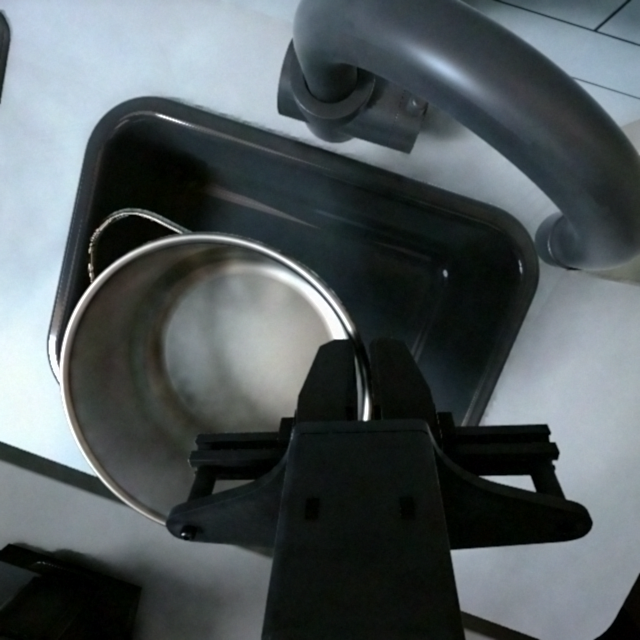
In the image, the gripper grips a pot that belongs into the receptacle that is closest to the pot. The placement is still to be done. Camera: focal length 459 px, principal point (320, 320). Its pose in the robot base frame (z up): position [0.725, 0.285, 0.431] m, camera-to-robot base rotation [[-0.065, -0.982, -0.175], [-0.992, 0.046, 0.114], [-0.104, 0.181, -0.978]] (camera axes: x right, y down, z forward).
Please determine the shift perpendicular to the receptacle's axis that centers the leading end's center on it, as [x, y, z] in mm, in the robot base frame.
[13.2, -9.0, 0.0]

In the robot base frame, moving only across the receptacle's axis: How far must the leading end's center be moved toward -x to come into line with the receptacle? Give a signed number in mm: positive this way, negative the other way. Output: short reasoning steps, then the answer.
Move to the right ≈ 8.1 mm, along [-0.07, -1.00, 0.00]
Move toward the bottom of the picture ≈ -13.7 mm, along [-1.00, 0.07, 0.00]
x: 8.1 × -0.07 + -13.7 × -1.0 = 13.1 mm
Final answer: -13.1

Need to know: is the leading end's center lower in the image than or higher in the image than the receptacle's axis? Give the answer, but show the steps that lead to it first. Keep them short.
Leading end at (247, 358), receptacle at (274, 320)
Gap along the axis ≈ 26.5 mm
Pushed straight in, it lands at (260, 345)
Its miss has a component of 25.1 px toward the bottom of the picture
Scale that way ≈ 1.83 px/mm
Offset = 25.1 / 1.83 = 13.7 mm
Final answer: lower

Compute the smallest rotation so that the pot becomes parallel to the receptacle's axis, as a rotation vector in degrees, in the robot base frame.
[0, 1, 0]

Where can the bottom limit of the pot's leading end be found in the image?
(250, 449)

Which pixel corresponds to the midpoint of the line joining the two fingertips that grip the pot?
(363, 359)

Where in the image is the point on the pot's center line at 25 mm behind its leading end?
(232, 374)

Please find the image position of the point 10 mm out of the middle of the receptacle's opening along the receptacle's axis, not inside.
(270, 323)

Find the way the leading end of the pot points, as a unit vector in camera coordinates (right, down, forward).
[0.11, -0.19, 0.97]

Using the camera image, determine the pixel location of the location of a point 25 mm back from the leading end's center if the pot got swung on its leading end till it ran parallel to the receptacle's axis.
(232, 373)
